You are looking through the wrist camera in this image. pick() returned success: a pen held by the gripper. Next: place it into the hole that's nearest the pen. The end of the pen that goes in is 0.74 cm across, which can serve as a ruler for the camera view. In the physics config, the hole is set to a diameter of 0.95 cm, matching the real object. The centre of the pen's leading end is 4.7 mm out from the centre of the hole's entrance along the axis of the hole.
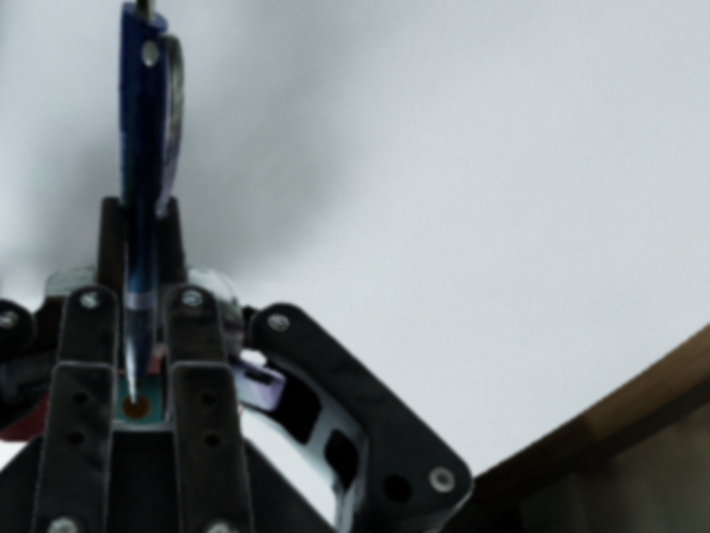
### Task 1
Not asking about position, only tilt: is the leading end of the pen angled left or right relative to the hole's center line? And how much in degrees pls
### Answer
1° right

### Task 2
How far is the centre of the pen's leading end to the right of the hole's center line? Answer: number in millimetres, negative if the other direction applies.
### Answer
-0.5

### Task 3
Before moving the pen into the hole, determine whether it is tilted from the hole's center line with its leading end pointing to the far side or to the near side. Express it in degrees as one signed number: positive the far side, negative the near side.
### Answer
-9

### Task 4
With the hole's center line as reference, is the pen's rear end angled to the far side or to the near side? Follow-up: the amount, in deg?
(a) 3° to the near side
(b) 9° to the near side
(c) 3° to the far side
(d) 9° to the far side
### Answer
d
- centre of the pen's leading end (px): (134, 399)
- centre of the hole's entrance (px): (135, 406)
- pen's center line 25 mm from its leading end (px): (136, 346)
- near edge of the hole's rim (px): (135, 418)
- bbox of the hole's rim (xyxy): [121, 394, 149, 418]
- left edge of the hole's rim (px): (121, 405)
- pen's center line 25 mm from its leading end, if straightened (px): (137, 356)
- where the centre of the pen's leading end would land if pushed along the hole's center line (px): (134, 406)
